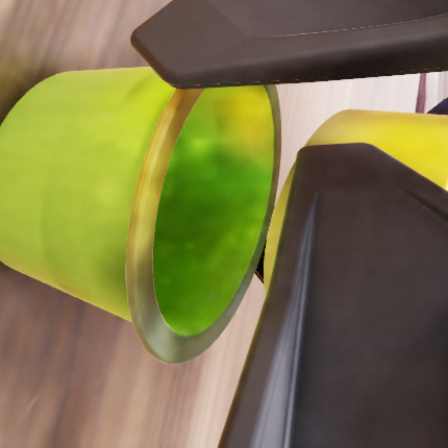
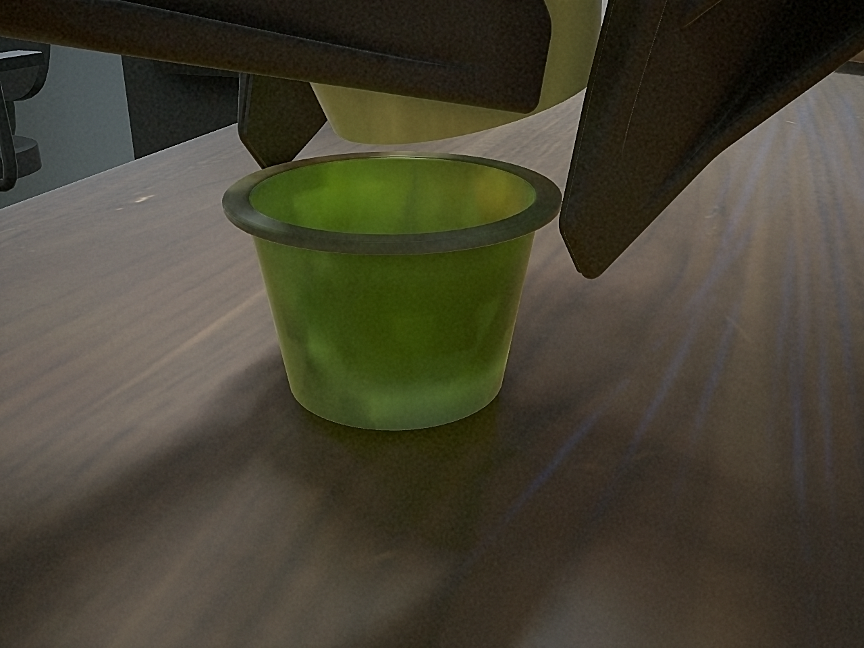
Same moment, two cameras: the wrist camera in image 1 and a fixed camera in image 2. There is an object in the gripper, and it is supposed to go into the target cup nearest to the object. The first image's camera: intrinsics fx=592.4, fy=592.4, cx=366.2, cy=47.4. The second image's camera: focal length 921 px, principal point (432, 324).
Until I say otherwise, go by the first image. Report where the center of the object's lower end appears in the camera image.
(327, 213)
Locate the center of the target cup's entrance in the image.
(227, 195)
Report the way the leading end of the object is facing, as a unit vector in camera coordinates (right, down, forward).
[-0.89, -0.19, 0.42]
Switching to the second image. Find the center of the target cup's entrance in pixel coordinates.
(393, 189)
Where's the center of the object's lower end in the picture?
(463, 94)
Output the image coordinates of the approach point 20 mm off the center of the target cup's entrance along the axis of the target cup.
(391, 66)
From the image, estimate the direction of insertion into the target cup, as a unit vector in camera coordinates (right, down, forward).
[0.00, 0.92, 0.40]
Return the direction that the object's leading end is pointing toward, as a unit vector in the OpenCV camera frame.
[0.22, 0.86, 0.47]
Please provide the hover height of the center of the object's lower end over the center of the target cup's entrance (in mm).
16.3
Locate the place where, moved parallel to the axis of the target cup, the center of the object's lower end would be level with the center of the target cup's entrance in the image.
(462, 195)
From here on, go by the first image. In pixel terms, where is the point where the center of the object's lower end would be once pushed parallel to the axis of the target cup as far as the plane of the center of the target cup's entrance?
(250, 200)
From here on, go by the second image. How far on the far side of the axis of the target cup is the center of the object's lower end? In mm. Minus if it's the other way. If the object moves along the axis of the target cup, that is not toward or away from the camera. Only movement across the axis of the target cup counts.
-4.2
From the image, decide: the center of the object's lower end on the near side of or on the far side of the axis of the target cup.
Near side
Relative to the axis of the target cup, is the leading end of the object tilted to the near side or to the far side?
Far side
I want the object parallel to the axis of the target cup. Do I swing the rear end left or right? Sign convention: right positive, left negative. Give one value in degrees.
13
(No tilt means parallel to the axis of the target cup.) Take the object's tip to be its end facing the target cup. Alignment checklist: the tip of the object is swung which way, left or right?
right
